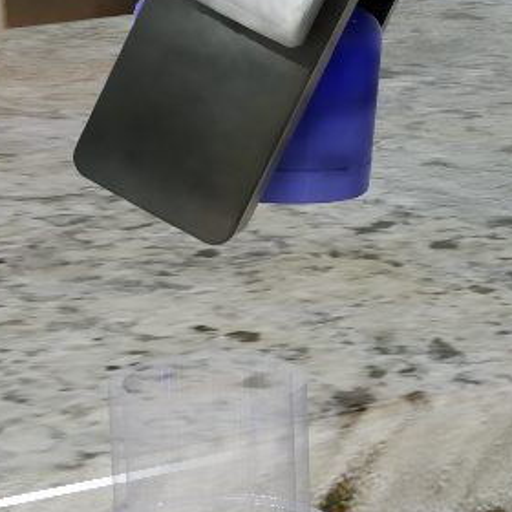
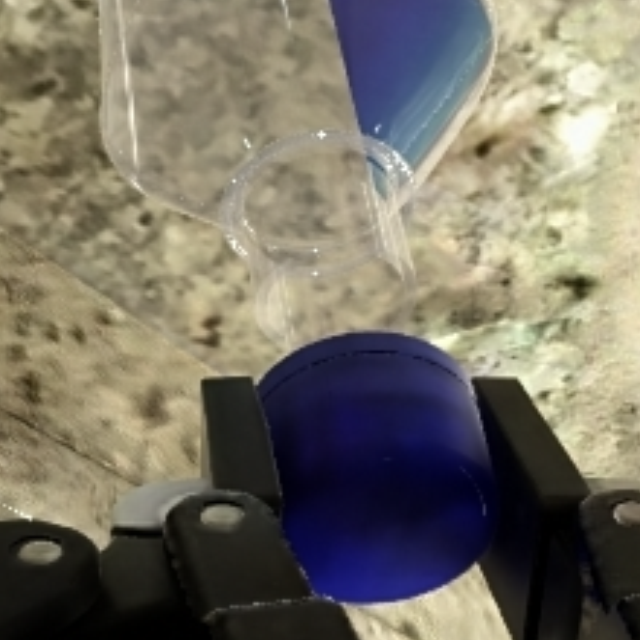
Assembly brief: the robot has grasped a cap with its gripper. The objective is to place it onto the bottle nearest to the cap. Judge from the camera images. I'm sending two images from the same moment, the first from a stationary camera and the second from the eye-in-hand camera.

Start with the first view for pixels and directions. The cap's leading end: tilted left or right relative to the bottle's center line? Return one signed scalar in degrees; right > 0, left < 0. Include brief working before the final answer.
Leading end at (243, 176)
10 mm back along its center line: (251, 97)
If it were straight, that would be at (241, 97)
The difference has a component of 10.3 px right
At about 8.12 px/mm, that's 10.3 / 8.12 = 1.3 mm
Its rear end leans asin(1.3 / 10) = 7° that way, so its leading end points left
So: -7
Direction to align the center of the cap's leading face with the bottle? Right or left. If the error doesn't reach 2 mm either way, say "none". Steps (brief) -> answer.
Leading end at (243, 176), bottle at (207, 380)
Gap along the axis ≈ 26.2 mm
Pushed straight on, it lands at (250, 379)
Its miss has a component of 43.5 px right
Scale that way ≈ 7.9 px/mm
Offset = 43.5 / 7.9 = 5.5 mm
So: Left
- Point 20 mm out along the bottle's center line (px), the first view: (201, 226)
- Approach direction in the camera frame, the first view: [0.03, 0.96, 0.26]
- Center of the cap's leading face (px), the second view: (358, 415)
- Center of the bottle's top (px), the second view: (336, 302)
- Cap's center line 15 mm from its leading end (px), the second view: (373, 498)
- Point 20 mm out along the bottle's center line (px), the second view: (355, 403)
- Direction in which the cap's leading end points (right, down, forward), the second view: [-0.03, -0.69, 0.72]
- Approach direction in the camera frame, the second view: [-0.07, -0.77, 0.63]
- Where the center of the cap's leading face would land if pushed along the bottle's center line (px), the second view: (332, 277)
